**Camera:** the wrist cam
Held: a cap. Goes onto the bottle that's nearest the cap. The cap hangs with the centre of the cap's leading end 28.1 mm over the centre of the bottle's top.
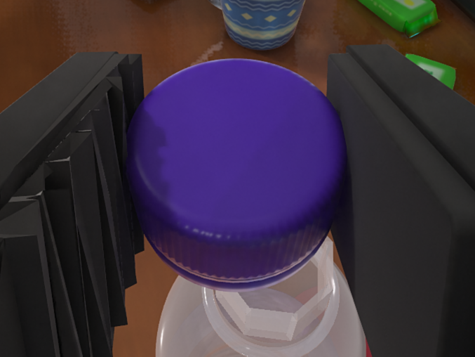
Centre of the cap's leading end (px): (235, 196)
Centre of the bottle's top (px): (275, 257)
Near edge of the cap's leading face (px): (221, 292)
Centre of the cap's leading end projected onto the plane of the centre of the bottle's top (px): (233, 268)
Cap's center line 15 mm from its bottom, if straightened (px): (237, 139)
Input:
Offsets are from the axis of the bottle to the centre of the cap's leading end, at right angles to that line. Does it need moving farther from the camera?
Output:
Yes.
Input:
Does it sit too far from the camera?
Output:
No.
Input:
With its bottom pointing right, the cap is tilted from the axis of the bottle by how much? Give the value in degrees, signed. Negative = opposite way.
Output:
1
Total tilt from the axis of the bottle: 1 degree
